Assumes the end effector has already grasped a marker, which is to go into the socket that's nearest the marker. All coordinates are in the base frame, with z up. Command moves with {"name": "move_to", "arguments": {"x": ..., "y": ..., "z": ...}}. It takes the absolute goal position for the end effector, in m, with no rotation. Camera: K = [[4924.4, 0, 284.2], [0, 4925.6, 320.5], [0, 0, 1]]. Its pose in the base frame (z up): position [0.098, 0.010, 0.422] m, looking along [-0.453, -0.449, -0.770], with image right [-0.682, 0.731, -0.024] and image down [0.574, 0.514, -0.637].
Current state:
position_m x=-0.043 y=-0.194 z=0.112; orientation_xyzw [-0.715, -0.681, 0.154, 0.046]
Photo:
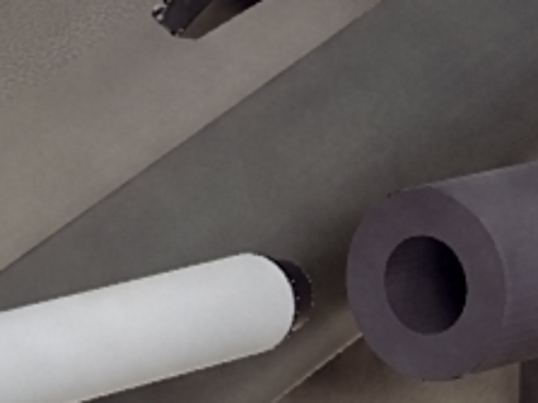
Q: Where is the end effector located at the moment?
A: x=-0.043 y=-0.194 z=0.112
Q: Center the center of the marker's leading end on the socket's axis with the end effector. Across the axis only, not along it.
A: {"name": "move_to", "arguments": {"x": -0.042, "y": -0.193, "z": 0.110}}
